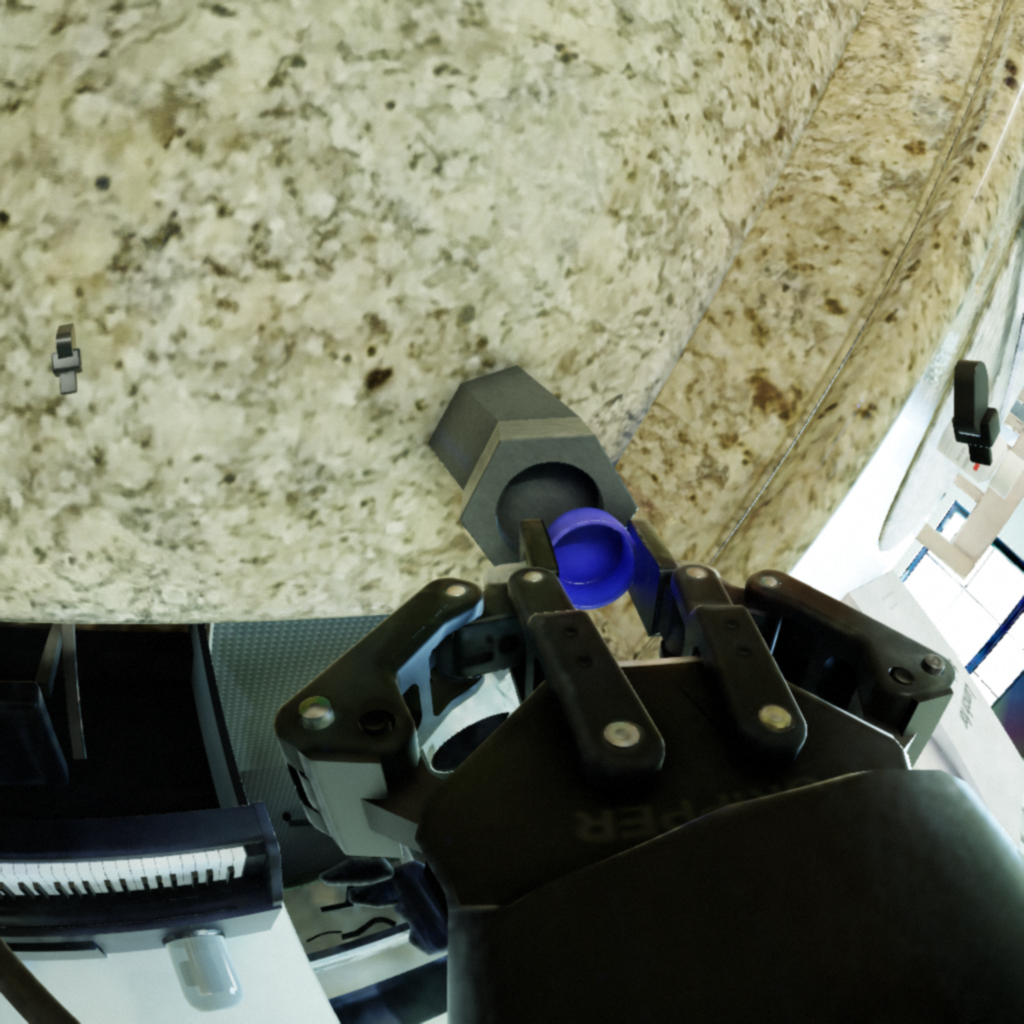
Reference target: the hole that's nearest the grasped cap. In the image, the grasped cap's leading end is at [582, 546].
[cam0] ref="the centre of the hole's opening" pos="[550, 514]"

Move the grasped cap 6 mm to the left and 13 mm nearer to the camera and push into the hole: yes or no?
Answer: No. Tilt the grasped cap's tail end 3° further from the camera, pivoting on its leading end. Then make that move, and guide it straight in.
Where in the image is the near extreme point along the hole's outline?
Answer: [532, 464]
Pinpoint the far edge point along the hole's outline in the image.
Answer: [566, 560]
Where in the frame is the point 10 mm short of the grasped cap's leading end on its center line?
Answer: [588, 558]
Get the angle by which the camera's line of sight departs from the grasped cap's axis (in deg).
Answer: 24
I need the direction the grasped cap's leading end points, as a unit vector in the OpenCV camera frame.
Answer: [-0.05, -0.31, 0.95]
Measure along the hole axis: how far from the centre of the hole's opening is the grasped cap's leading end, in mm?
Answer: 4 mm
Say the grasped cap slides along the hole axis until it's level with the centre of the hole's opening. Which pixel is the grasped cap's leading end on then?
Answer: [580, 541]
